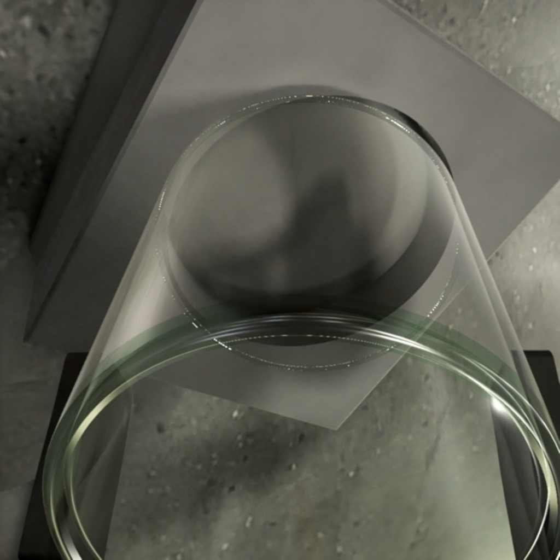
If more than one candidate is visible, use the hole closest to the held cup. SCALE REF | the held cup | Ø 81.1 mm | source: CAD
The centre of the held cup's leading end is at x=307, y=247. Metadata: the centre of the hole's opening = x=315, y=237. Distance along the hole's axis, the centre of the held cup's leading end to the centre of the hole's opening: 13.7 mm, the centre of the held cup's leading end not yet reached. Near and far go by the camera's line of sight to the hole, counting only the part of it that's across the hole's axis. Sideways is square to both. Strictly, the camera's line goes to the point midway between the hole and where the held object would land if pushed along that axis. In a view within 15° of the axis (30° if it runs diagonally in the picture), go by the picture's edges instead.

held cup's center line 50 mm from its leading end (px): x=305, y=363
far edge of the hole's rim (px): x=354, y=333
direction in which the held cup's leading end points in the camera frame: [0.05, -0.50, 0.86]
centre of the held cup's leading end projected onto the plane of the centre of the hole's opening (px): x=296, y=220
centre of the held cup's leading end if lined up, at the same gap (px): x=327, y=265
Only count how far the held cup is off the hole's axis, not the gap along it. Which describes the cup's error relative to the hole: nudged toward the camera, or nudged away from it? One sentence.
It's nudged toward the camera.
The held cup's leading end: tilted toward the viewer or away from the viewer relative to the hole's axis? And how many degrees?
away, 12°
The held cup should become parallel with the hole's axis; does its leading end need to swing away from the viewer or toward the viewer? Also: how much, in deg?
toward, 12°
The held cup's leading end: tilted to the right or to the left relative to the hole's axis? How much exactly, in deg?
right, 10°
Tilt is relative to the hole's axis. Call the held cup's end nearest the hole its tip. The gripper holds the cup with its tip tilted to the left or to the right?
The tip is tilted to the right.
